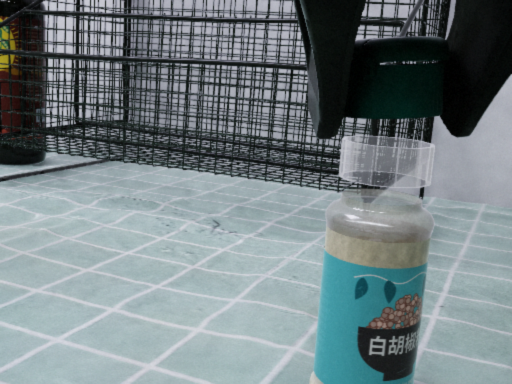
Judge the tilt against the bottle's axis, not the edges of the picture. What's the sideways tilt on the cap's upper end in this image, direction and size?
Left, 5°
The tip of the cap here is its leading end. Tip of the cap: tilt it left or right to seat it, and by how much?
Left by 5°
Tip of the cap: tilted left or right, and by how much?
Right by 5°
